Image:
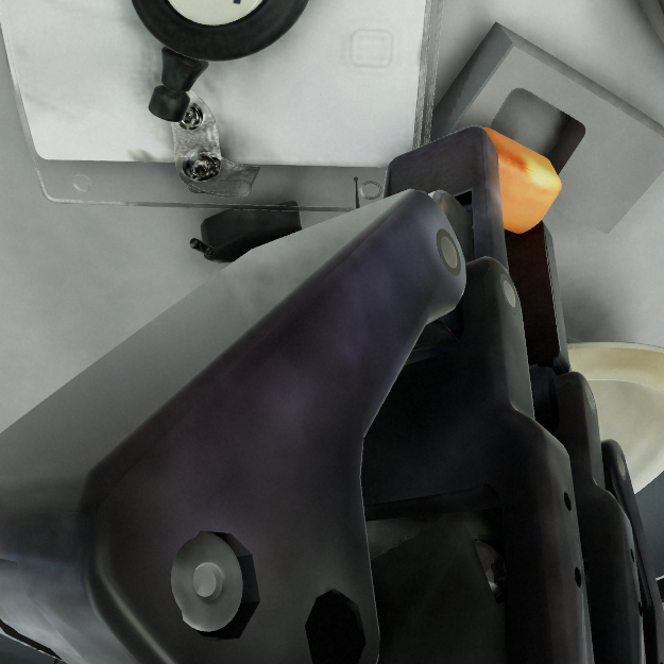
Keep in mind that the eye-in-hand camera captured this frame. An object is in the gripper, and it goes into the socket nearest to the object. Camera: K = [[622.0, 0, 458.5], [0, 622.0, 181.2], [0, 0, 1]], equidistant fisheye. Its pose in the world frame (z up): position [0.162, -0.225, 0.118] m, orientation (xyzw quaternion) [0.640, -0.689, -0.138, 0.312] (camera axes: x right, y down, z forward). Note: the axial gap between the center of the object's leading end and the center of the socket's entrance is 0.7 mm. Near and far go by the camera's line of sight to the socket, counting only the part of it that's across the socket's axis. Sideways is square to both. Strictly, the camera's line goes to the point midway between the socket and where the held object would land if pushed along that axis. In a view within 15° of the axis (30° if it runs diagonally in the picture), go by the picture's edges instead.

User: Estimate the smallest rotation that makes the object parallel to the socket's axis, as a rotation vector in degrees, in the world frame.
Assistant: [0, 0, 0]
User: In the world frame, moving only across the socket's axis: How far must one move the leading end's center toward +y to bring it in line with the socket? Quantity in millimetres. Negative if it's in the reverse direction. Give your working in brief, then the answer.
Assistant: Move to the right ≈ 9.9 mm, along [0.47, -0.88, 0.00]
Move further from the camera ≈ -1.1 mm, along [-0.88, -0.47, 0.00]
y: 9.9 × -0.88 + -1.1 × -0.47 = -8.2 mm
=> -8.2
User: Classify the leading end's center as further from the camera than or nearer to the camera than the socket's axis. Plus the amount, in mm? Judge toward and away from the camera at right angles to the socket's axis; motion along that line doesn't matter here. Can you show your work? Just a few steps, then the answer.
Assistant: Leading end at (498, 166), socket at (533, 139)
Gap along the axis ≈ 0.7 mm
Pushed straight in, it lands at (497, 164)
Its miss has a component of 3.8 px further from the camera
Scale that way ≈ 3.48 px/mm
Offset = 3.8 / 3.48 = 1.1 mm
=> 1.1 mm further
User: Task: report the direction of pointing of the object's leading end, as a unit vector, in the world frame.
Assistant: [0.00, 0.00, -1.00]
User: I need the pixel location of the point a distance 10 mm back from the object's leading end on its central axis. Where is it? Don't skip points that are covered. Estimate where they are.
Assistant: (512, 193)
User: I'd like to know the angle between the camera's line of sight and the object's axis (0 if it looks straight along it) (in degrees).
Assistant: 40
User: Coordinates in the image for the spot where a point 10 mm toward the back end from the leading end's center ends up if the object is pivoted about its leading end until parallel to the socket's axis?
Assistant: (512, 193)
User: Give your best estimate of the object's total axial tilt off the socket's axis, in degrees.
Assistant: 0
